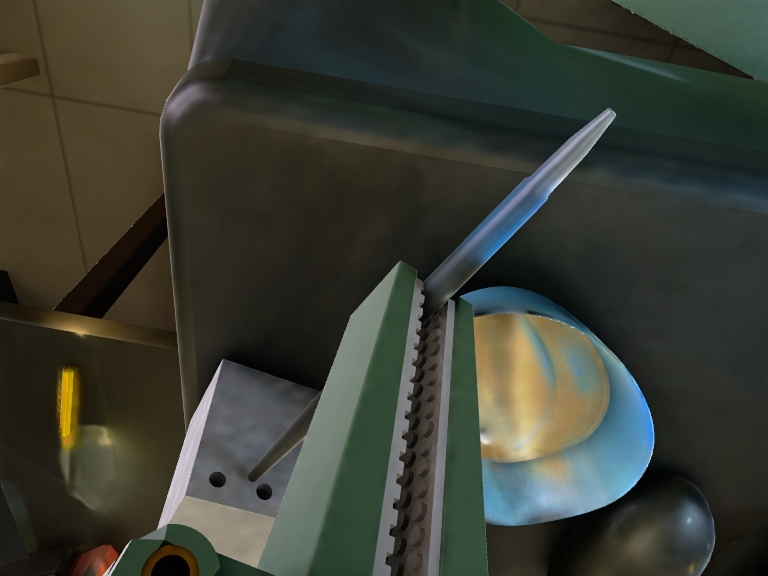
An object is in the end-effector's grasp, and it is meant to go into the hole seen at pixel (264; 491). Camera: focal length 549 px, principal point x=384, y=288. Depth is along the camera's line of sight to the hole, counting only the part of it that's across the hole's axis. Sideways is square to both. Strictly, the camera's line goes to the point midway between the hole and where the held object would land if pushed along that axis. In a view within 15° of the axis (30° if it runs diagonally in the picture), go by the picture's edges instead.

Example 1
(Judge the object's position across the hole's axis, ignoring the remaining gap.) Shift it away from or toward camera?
Toward

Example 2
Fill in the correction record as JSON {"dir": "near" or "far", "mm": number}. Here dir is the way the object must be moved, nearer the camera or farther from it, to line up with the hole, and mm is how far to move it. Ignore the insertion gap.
{"dir": "near", "mm": 0.7}

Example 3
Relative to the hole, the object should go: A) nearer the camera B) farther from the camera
A

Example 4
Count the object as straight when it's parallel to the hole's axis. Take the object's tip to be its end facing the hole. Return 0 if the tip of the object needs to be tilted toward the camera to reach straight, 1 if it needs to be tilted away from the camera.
0

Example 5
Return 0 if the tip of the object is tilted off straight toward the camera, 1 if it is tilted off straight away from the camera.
1

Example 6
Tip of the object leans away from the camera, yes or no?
Yes

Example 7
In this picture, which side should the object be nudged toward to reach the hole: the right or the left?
It should be nudged toward the right.

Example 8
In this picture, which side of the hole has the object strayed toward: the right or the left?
It has strayed toward the left.

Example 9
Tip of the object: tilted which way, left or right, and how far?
6° to the left
